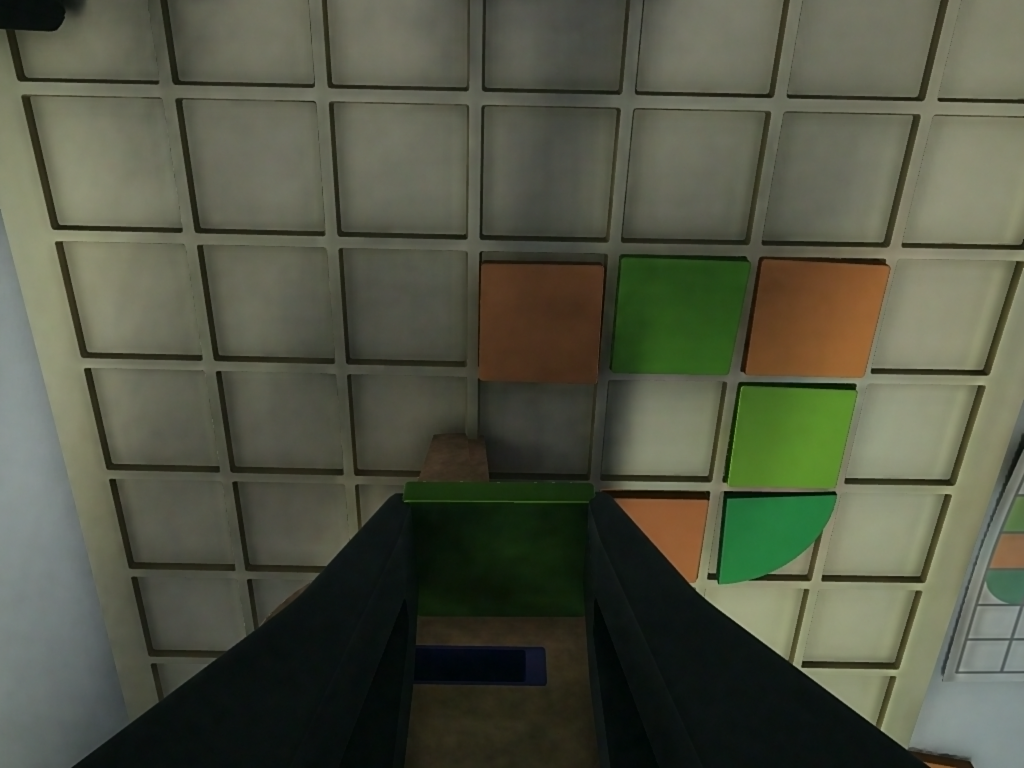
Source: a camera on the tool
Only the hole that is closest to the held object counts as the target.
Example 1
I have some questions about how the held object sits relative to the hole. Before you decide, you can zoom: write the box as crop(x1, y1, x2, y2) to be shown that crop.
crop(110, 168, 710, 768)
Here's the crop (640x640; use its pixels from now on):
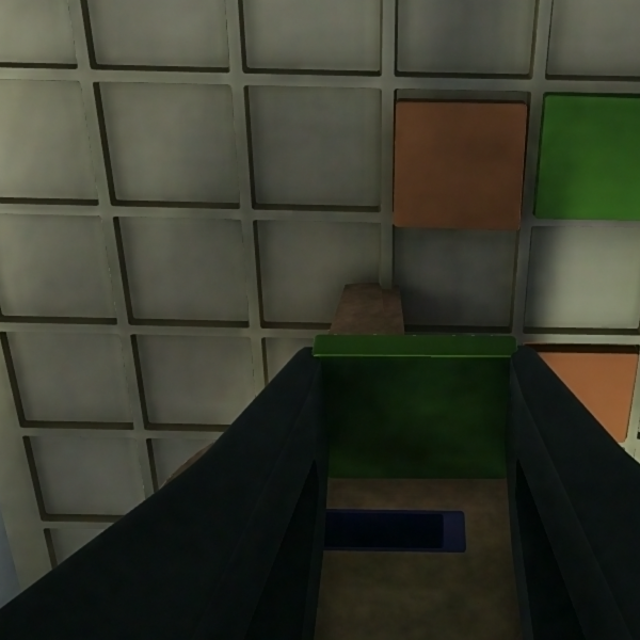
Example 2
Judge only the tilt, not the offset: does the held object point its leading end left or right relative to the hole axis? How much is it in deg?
Right, 0.8 deg
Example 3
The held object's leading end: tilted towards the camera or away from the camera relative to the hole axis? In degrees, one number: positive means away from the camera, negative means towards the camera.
13.3
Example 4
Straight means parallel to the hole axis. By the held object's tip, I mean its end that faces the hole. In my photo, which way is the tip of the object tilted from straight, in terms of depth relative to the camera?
Away from the camera
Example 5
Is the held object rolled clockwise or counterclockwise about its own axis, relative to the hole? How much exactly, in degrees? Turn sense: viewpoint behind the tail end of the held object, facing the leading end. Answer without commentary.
Counterclockwise, 0.7 deg
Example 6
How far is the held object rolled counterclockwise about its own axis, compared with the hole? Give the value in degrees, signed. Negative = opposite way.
0.7
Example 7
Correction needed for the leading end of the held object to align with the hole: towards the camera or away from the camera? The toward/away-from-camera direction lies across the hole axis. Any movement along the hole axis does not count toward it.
Towards
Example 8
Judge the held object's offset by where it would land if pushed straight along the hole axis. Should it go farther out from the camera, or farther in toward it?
Farther in toward the camera, 3 mm.
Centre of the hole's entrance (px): [343, 529]
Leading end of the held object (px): [417, 468]
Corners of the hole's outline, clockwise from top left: [247, 511], [443, 514], [444, 548], [238, 545]
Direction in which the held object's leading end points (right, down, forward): [-0.02, 0.77, 0.64]
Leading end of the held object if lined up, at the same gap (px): [342, 486]
